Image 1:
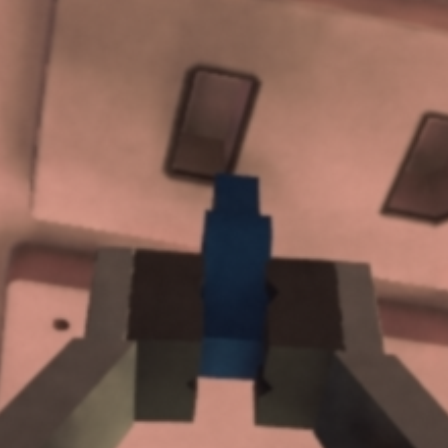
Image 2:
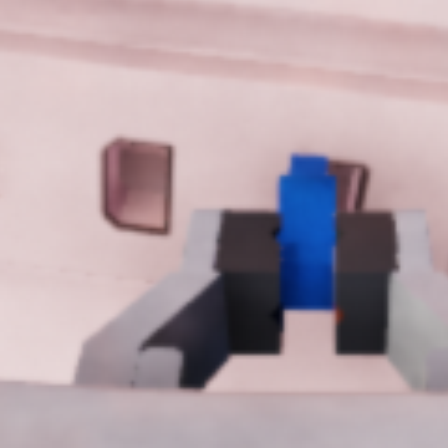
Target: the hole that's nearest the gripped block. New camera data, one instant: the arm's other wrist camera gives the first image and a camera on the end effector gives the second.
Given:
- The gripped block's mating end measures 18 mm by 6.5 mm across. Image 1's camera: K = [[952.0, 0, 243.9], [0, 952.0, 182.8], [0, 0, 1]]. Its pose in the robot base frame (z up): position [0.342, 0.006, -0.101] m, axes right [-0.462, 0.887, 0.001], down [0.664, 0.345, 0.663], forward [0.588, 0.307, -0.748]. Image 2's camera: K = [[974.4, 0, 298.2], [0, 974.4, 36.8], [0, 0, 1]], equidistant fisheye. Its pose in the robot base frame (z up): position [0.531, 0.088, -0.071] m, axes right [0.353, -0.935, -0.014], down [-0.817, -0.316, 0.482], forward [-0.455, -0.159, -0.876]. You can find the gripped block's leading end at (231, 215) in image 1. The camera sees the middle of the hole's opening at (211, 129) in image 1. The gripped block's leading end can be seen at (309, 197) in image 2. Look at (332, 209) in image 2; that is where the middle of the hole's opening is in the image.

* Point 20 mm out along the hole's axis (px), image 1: (207, 221)
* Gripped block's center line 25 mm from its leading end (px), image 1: (231, 354)
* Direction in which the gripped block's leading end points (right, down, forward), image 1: [-0.01, -0.72, 0.69]
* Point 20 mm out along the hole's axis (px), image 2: (333, 281)
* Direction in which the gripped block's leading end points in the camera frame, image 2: [0.03, -0.41, 0.91]
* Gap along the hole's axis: 8.4 mm
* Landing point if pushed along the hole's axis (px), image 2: (309, 168)
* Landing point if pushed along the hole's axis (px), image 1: (232, 178)
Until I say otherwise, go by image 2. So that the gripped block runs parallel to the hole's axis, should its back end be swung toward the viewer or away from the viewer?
Away
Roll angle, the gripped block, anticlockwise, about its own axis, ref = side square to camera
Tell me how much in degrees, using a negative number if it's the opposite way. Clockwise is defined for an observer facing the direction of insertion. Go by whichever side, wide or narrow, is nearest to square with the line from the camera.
2
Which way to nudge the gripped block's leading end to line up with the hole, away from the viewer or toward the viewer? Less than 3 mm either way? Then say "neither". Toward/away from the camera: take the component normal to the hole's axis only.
Away
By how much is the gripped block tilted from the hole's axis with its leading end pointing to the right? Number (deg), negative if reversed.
1
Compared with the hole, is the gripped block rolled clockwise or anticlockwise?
Anticlockwise
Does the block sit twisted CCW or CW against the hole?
It sits twisted 8° CCW.
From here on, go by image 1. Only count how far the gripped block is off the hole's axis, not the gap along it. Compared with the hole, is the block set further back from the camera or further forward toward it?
Further back
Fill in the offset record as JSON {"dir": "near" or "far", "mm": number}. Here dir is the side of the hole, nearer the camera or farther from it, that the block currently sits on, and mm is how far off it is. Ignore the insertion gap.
{"dir": "far", "mm": 9.8}
